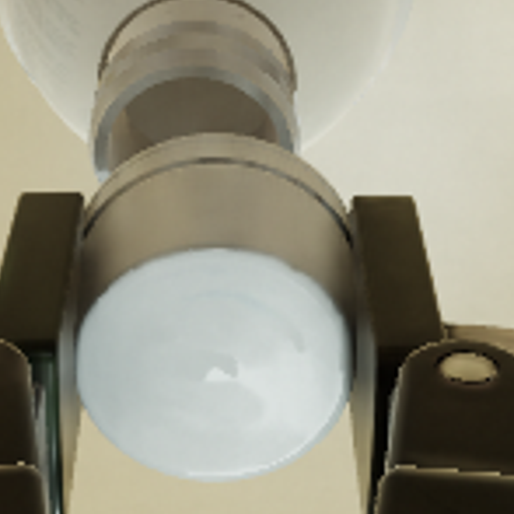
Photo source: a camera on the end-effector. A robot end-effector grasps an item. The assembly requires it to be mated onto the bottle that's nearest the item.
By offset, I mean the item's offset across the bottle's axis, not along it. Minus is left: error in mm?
3.1 mm

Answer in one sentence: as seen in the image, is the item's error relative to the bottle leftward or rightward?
Its error is rightward.

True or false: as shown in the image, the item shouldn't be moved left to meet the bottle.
False

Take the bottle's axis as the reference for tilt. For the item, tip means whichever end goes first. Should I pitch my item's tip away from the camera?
No.

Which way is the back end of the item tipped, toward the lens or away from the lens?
Toward the lens

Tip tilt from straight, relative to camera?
3° away from the camera.

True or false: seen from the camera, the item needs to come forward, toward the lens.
True

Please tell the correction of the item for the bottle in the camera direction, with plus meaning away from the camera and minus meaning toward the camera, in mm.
-3.1 mm

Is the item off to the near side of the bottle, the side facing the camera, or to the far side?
far
